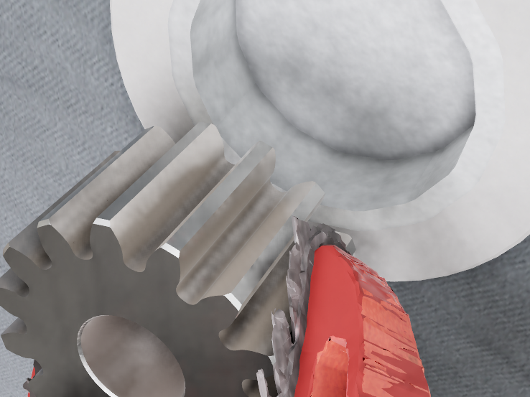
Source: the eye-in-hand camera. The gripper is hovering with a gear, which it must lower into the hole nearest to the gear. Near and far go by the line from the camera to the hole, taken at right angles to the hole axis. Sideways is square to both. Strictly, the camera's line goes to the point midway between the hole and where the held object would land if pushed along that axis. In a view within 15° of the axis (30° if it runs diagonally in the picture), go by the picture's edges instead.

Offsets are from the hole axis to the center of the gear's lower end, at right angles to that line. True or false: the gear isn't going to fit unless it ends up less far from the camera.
True

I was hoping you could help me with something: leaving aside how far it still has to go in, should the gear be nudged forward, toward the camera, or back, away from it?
forward

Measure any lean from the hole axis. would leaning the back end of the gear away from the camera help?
yes
